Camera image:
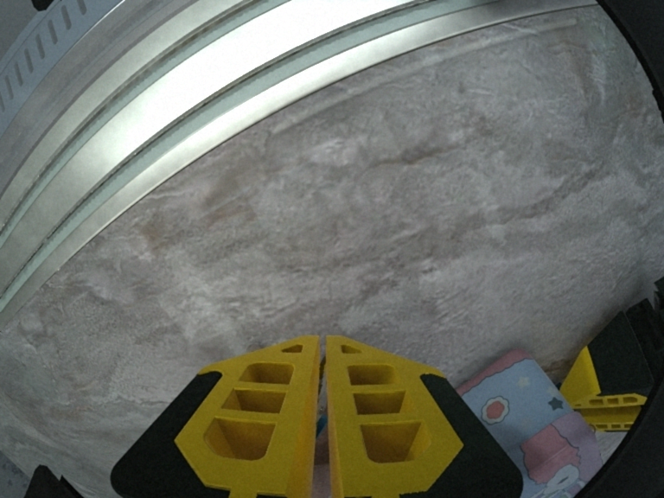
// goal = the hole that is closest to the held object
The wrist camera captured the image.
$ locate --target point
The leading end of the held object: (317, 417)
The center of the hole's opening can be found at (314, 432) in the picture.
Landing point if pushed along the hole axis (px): (315, 426)
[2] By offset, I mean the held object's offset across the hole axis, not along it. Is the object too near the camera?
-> No
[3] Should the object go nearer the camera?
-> Yes
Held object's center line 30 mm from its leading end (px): (325, 361)
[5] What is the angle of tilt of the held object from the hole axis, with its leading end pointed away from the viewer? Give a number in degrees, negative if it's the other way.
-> +1.3
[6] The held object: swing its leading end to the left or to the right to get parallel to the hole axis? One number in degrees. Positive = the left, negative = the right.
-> +0.8
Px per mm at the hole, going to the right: 2.6
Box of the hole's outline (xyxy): [299, 416, 328, 449]
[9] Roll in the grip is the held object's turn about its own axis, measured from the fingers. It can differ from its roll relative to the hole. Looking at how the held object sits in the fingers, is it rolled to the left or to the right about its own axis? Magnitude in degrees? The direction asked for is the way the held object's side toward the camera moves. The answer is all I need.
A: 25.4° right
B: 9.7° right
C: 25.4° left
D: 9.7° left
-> C
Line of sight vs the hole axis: 36.5°
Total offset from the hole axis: 3 mm
